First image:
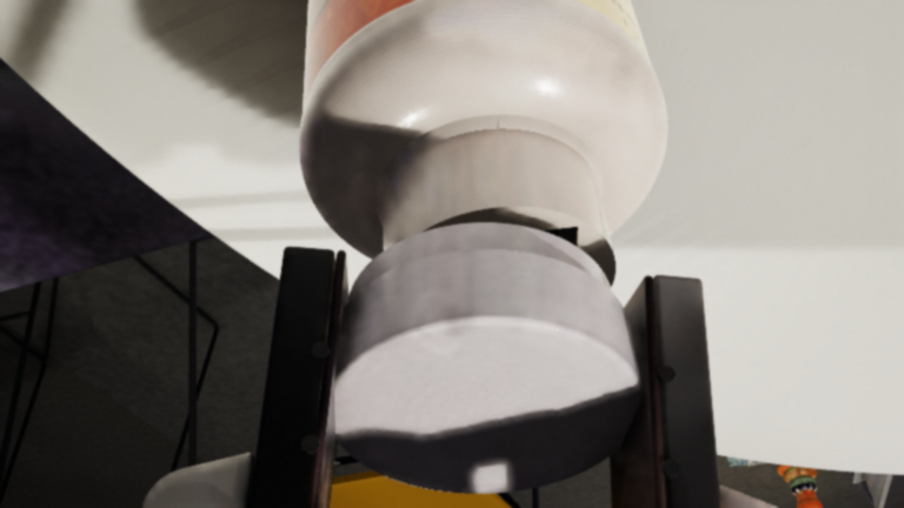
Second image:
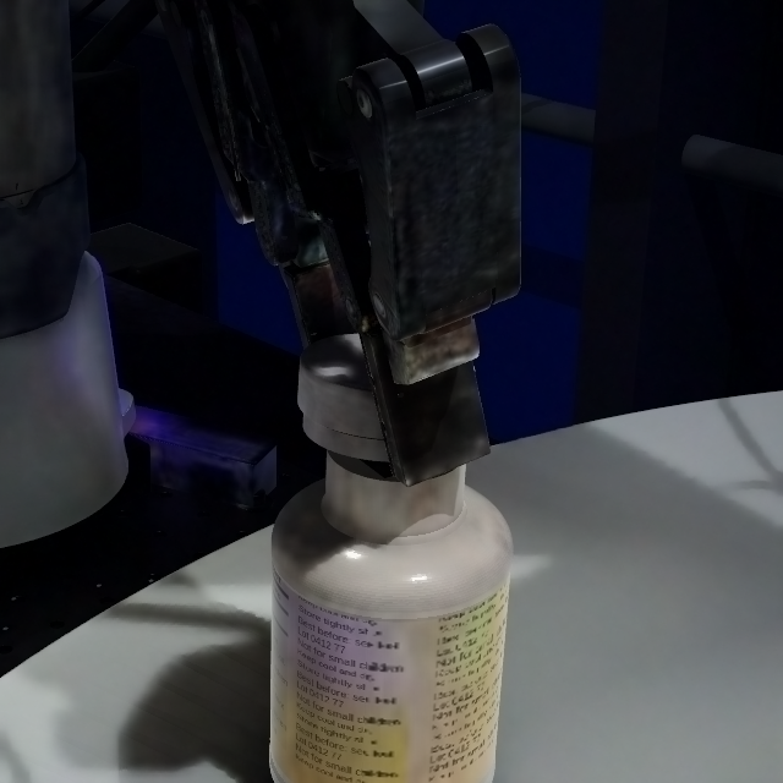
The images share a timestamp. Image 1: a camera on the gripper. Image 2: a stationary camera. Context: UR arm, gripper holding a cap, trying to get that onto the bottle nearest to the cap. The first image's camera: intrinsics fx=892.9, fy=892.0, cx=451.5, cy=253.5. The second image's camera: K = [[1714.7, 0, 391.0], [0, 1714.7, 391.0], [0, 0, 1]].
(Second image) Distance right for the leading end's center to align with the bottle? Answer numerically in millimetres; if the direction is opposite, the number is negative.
3.5
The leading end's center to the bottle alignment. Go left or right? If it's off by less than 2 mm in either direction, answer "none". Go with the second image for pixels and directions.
Right
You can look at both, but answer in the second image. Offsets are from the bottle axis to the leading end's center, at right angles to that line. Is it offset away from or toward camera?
Away
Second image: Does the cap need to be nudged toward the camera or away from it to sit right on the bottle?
Toward it
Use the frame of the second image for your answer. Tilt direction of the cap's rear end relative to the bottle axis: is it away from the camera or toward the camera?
Away
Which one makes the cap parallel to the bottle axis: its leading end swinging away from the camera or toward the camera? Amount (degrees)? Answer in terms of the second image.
Away, 5°
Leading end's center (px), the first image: [480, 316]
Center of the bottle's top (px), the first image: [500, 283]
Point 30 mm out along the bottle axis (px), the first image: [527, 488]
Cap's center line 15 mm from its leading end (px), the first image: [483, 408]
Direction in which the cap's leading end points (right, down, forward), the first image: [-0.01, -0.73, 0.68]
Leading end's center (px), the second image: [382, 429]
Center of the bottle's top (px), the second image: [396, 447]
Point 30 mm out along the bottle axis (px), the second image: [402, 327]
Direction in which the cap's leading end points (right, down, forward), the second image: [-0.07, 0.93, 0.37]
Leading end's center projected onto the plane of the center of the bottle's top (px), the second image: [381, 443]
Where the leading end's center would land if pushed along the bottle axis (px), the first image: [477, 294]
